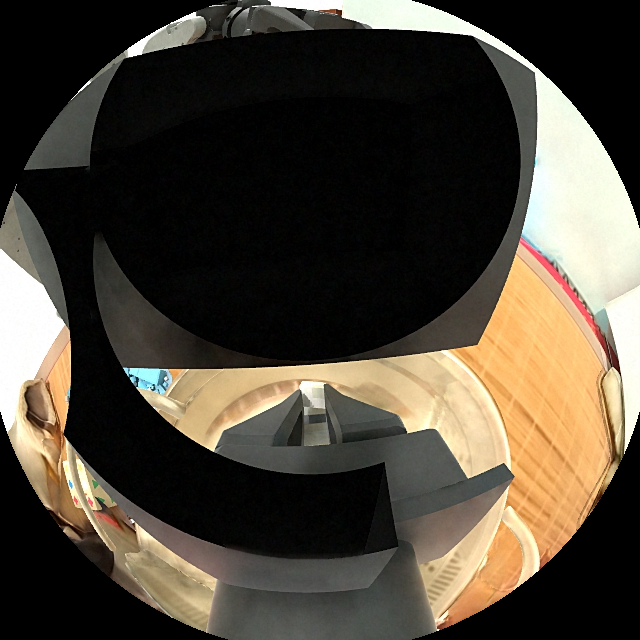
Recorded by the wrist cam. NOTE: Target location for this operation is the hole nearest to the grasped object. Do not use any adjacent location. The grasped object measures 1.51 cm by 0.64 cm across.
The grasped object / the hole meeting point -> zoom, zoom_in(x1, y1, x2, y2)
zoom_in(270, 370, 370, 470)
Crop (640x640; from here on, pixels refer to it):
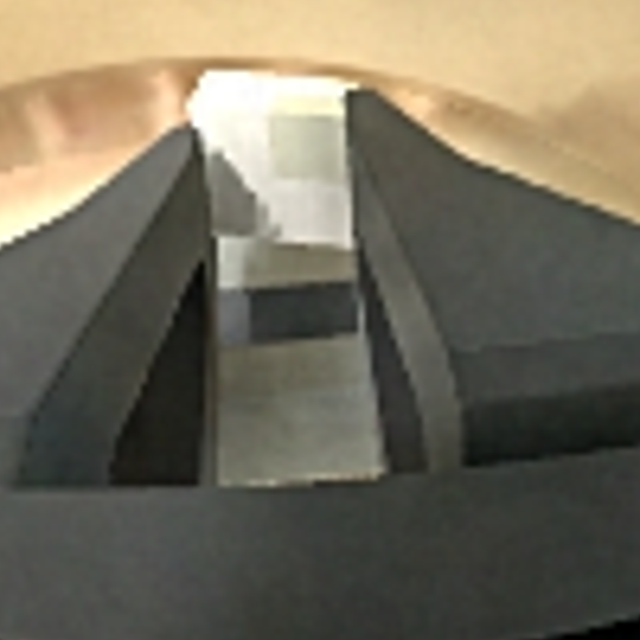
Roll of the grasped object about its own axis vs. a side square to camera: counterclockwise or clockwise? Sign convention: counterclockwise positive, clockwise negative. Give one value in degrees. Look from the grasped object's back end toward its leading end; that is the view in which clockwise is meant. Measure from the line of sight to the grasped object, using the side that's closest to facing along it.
-18
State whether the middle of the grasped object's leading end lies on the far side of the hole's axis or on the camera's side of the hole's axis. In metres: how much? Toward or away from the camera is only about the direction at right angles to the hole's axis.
camera's side, 0.0082 m
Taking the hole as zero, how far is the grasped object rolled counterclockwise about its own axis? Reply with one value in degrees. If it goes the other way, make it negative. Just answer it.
-18
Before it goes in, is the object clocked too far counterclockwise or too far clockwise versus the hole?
clockwise
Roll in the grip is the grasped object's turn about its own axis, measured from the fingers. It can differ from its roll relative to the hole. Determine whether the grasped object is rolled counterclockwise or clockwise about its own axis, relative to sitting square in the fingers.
clockwise
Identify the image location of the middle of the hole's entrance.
(291, 312)
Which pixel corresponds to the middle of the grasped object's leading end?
(287, 222)
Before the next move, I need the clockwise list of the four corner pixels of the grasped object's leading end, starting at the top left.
(223, 196), (369, 209), (355, 247), (204, 233)
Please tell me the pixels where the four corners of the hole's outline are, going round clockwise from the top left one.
(204, 292), (373, 277), (382, 331), (204, 347)
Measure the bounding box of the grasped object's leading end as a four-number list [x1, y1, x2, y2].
[204, 196, 369, 247]
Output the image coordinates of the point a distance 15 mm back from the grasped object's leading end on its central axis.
(274, 94)
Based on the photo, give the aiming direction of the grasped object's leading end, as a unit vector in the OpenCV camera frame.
[0.07, 0.96, 0.26]
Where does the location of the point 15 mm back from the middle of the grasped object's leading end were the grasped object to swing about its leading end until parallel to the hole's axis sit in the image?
(274, 90)
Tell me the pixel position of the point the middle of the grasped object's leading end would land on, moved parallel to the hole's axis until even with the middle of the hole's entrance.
(301, 357)
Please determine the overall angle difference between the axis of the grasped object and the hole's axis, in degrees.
3 degrees
